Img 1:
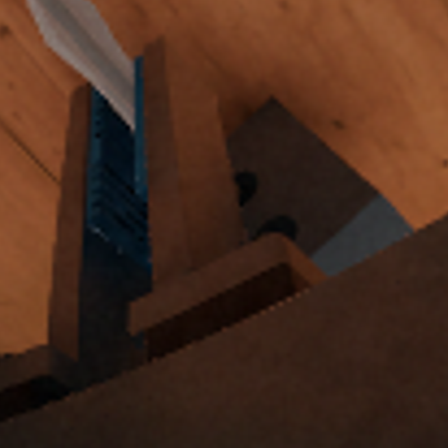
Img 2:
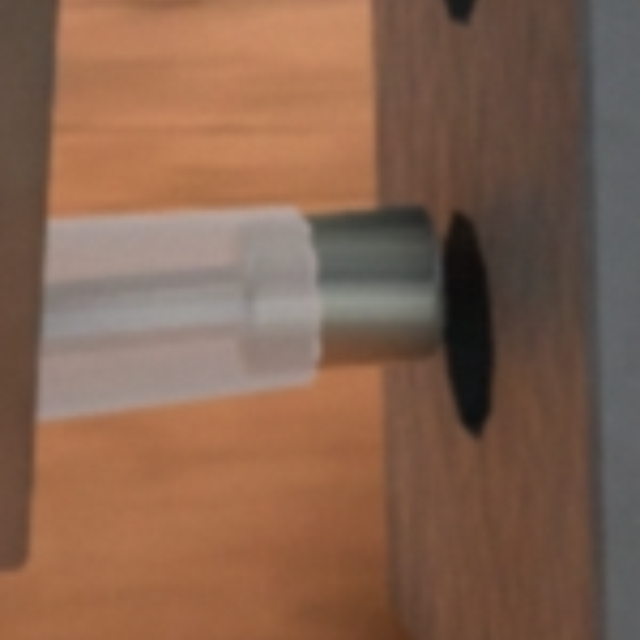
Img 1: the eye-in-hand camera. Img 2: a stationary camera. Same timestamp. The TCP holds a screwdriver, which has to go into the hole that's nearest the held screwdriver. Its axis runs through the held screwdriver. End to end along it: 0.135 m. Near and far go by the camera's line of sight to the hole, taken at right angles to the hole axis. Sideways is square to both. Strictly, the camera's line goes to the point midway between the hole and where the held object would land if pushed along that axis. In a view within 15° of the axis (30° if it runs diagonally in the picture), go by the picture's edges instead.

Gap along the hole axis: 2.7 mm
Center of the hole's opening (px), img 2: [466, 324]
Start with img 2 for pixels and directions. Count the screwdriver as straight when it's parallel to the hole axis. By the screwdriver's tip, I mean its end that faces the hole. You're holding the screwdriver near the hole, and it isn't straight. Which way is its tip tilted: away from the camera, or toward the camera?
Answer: toward
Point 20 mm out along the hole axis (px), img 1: [191, 145]
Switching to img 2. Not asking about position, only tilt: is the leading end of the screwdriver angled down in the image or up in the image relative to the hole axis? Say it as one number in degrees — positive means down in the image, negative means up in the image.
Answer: -1
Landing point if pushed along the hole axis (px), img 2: [477, 277]
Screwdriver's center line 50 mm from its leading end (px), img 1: [104, 64]
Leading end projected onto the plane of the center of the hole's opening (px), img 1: [233, 204]
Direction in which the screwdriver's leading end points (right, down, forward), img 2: [0.96, -0.05, 0.27]
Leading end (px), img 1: [227, 198]
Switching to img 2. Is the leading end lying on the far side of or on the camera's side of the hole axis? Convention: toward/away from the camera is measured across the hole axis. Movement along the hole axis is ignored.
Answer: Camera's side
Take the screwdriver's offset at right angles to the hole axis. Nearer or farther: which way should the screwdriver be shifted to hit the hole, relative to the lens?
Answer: Farther
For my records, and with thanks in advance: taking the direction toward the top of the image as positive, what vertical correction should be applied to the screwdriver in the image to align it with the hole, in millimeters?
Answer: -2.6 mm
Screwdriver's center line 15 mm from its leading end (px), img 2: [168, 307]
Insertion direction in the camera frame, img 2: [0.95, -0.03, 0.30]
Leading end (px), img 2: [431, 281]
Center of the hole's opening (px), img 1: [237, 190]
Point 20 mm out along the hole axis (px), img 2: [123, 355]
